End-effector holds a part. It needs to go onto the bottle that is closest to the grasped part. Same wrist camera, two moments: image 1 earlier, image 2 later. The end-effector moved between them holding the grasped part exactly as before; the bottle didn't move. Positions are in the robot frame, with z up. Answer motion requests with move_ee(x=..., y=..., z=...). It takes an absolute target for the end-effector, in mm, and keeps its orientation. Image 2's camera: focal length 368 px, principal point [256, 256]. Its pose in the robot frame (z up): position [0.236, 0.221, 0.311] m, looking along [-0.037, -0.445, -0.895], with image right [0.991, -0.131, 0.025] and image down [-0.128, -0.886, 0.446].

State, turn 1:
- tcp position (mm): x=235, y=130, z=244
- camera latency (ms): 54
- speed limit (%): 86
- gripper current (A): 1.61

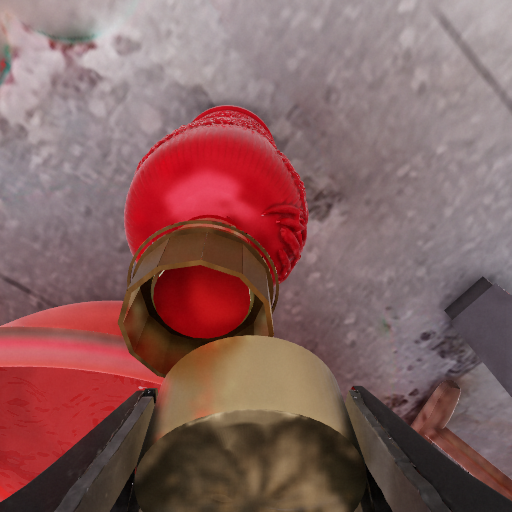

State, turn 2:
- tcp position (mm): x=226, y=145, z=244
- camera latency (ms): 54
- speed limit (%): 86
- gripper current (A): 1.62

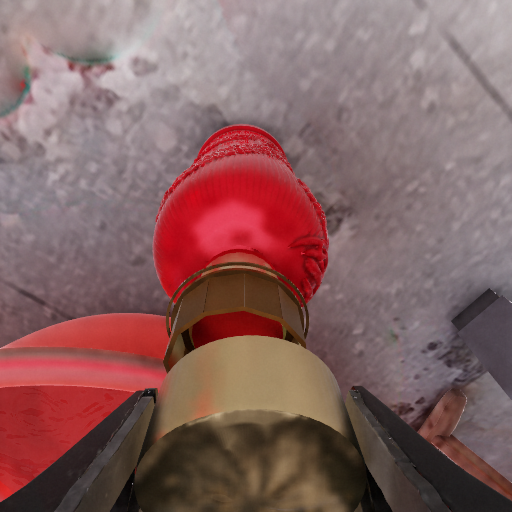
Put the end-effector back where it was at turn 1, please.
move_ee(x=235, y=130, z=244)
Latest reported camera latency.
54 ms
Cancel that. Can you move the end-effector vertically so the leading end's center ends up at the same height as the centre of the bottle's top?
move_ee(x=226, y=145, z=232)
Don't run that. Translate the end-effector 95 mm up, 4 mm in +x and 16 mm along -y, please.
move_ee(x=230, y=129, z=339)
